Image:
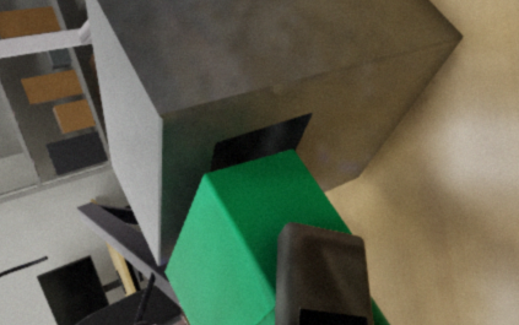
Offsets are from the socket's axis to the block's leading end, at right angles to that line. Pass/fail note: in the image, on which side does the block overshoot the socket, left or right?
Left
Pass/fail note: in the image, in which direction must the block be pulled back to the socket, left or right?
Right
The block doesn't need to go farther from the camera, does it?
Yes, it does.
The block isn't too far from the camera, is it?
No, it isn't.
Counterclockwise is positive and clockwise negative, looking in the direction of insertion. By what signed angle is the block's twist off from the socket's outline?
-9°
